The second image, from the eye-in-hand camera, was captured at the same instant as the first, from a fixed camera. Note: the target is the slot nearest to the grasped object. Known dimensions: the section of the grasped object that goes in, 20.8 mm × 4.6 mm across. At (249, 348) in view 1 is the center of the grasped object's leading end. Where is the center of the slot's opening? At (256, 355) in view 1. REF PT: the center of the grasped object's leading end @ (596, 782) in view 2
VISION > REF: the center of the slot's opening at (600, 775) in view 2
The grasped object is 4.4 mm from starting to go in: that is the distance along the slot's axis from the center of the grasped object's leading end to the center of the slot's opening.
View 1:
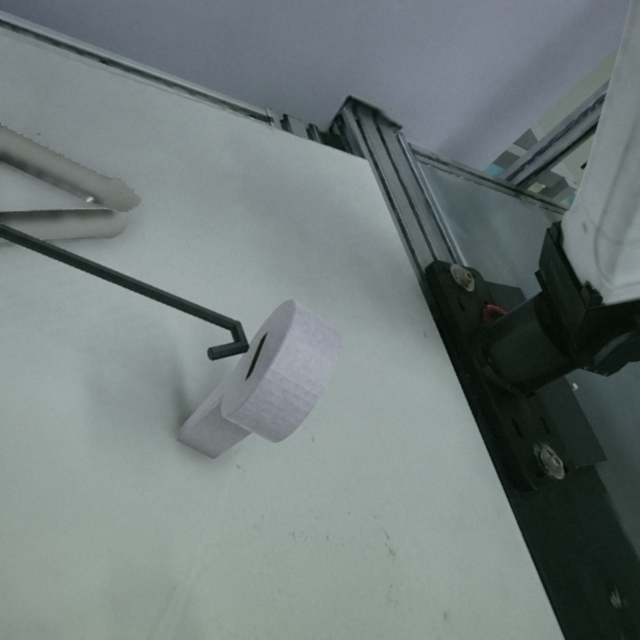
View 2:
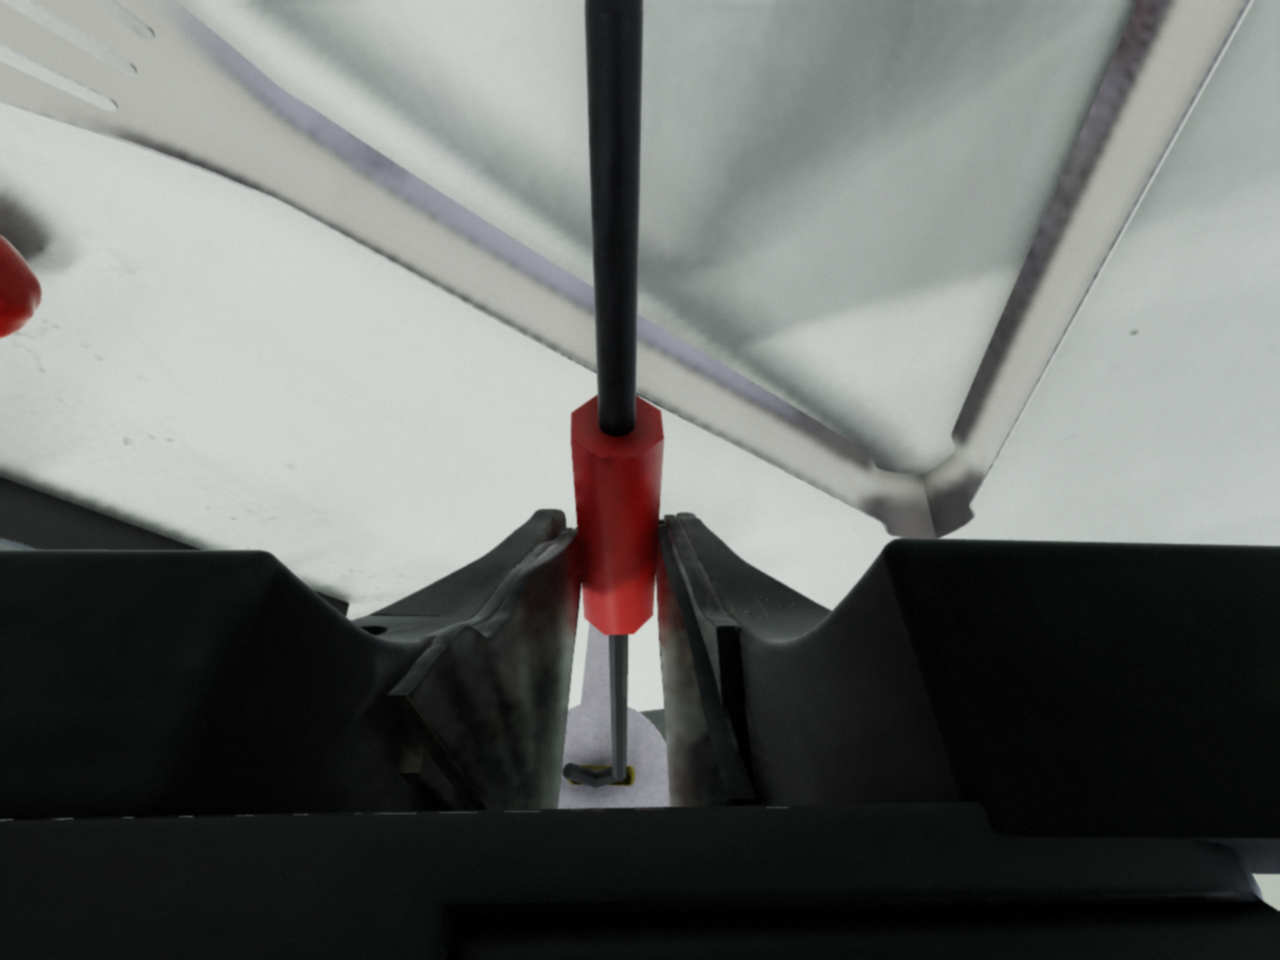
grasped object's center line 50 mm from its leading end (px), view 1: (117, 295)
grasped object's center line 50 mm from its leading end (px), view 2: (592, 722)
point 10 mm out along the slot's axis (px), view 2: (601, 770)
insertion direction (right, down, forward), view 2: [-0.06, 0.51, 0.86]
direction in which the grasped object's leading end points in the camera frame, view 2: [-0.02, 0.66, 0.75]
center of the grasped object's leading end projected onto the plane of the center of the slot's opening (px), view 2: (596, 784)
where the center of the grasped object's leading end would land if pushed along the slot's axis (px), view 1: (259, 354)

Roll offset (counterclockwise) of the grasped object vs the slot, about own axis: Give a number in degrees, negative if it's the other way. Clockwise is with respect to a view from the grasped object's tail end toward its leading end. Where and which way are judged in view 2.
+3

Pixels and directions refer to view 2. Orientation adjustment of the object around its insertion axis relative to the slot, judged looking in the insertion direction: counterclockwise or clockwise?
clockwise

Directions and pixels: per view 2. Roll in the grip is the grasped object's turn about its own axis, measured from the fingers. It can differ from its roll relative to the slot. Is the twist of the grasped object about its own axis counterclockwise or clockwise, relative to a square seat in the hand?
counterclockwise

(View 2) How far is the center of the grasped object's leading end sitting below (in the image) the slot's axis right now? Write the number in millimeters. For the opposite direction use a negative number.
+3

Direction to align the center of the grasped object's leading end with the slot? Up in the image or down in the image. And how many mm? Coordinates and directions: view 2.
up, 3 mm

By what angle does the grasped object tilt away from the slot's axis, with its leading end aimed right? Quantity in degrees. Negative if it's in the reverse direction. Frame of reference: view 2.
+3

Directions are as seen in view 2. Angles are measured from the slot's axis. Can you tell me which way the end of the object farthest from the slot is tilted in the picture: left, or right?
Left

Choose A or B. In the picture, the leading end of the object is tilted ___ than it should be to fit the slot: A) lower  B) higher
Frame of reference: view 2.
A

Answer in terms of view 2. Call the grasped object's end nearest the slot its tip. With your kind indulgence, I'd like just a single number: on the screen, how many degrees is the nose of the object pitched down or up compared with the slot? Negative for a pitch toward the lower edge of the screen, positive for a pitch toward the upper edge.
-10°

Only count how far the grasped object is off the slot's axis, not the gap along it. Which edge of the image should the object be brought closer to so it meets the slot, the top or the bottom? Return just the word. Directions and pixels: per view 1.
bottom

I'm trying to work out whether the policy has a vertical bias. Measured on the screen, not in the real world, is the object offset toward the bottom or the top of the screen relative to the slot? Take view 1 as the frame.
Top
